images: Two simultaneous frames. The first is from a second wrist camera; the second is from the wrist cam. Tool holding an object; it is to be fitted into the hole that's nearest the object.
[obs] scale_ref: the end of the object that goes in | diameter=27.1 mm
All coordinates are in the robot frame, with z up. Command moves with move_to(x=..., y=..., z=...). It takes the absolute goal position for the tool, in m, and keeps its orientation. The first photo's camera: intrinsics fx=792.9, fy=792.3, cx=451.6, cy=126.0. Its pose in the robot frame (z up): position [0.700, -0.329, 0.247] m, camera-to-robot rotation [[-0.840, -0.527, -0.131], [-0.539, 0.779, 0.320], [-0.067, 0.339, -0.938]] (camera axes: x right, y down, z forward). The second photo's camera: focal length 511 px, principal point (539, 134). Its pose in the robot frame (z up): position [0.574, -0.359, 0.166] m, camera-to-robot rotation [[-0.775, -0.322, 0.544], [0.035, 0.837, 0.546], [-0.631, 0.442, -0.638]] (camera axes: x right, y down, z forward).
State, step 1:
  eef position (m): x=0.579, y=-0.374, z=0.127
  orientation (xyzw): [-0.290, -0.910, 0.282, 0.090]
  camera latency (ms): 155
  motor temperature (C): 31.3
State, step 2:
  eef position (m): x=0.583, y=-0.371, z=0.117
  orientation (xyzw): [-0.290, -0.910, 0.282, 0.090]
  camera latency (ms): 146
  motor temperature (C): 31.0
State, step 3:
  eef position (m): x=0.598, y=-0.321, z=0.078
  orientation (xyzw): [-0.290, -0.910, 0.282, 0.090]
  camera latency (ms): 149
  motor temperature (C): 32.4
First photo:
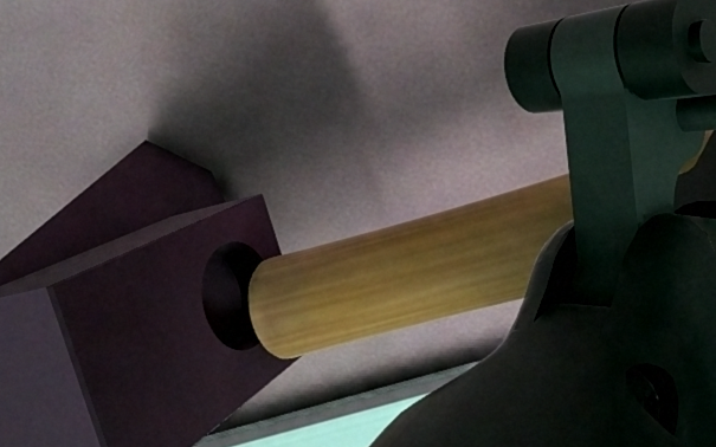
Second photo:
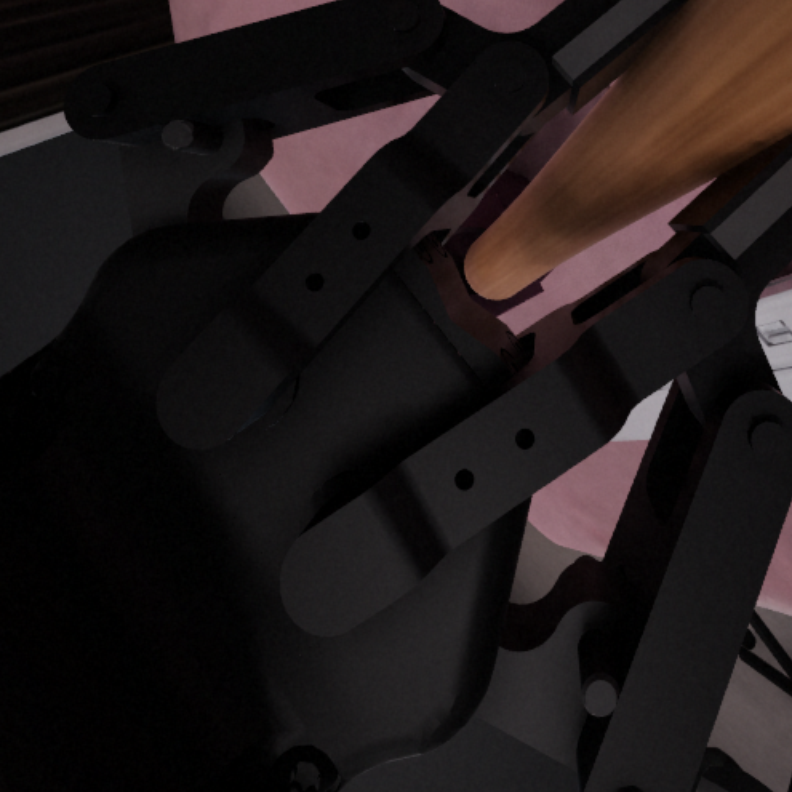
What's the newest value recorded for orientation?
[-0.290, -0.910, 0.282, 0.090]

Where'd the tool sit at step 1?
x=0.579, y=-0.374, z=0.127

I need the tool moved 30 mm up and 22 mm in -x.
move_to(x=0.576, y=-0.321, z=0.108)

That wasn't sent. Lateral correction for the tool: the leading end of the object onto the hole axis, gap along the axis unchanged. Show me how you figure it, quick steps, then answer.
Now at x=0.598, y=-0.321, z=0.078
Move by x=0.008, y=-0.004, z=0.004
x: 0.598 + 0.008 = 0.606
y: -0.321 - 0.004 = -0.325
z: 0.078 + 0.004 = 0.082
Final answer: move_to(x=0.606, y=-0.325, z=0.082)
